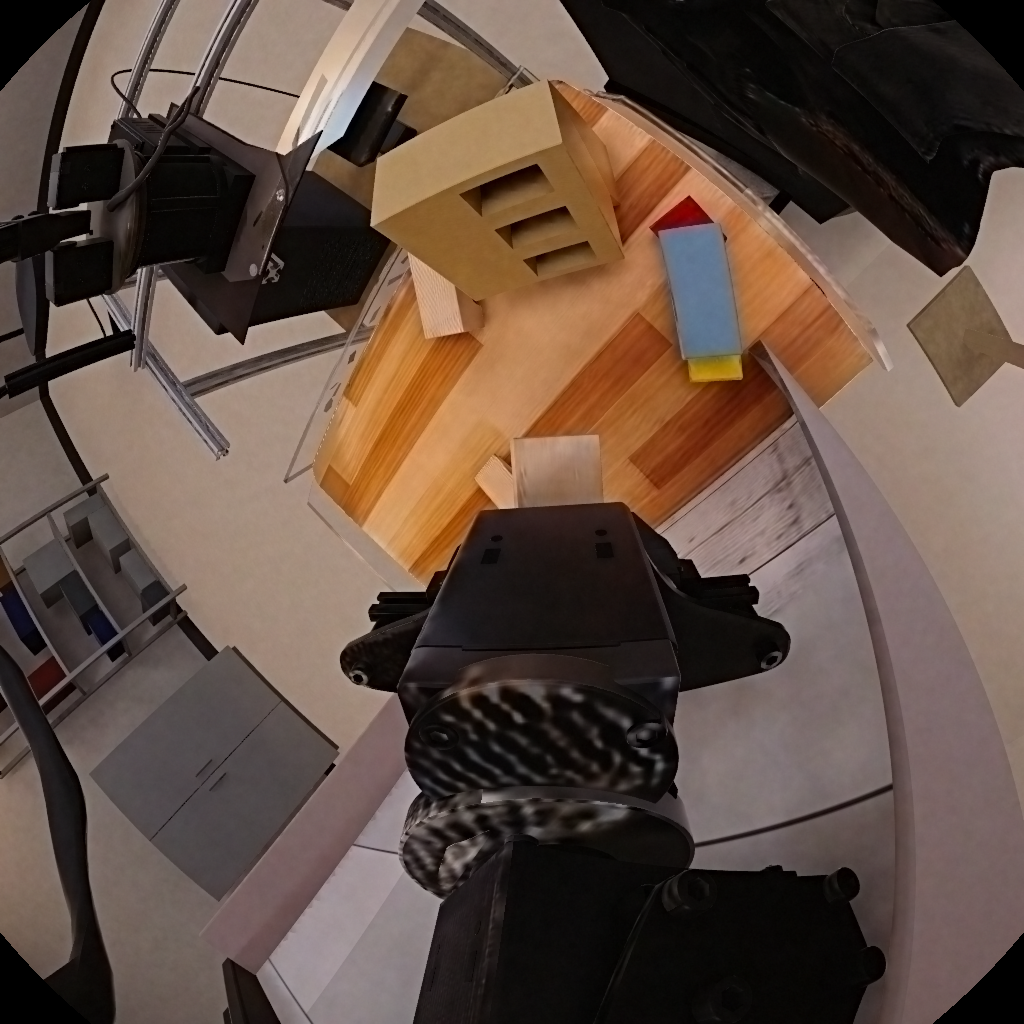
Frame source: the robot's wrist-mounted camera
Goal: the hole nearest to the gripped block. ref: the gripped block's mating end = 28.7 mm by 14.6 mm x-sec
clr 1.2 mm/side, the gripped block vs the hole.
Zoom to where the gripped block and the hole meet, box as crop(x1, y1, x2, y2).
crop(240, 130, 700, 590)
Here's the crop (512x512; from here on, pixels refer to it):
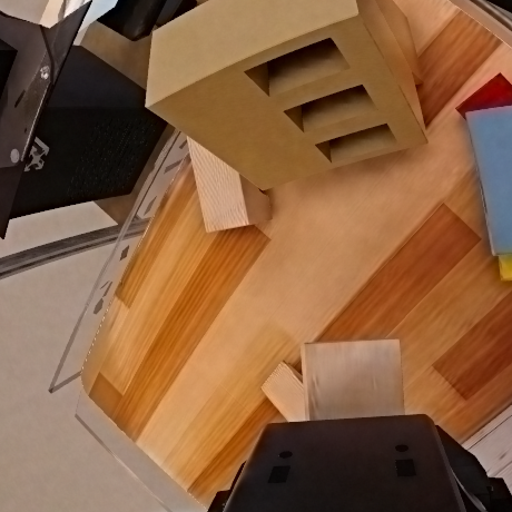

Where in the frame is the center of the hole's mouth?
(331, 109)

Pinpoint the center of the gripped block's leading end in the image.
(348, 341)

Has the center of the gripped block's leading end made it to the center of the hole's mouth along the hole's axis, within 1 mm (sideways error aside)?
no

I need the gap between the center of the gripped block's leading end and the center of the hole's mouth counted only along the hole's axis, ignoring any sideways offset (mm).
90 mm

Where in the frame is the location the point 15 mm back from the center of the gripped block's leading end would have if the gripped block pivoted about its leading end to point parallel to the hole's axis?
(352, 390)

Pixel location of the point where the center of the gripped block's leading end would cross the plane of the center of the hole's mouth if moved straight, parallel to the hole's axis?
(322, 106)

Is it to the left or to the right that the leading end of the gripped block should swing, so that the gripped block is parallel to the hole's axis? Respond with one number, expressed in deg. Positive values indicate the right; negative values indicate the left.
-1

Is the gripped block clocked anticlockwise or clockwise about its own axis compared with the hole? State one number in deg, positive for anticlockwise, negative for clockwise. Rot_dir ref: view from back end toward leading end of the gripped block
-31

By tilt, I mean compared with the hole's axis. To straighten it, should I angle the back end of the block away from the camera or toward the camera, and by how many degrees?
Toward the camera, 7 degrees

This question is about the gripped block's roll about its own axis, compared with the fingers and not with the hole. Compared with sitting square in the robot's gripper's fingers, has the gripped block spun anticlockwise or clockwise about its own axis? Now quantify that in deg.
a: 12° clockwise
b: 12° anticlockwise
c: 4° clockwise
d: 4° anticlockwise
a

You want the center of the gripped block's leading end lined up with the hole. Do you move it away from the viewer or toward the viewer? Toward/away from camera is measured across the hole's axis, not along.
away

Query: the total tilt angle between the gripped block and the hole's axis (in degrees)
7°
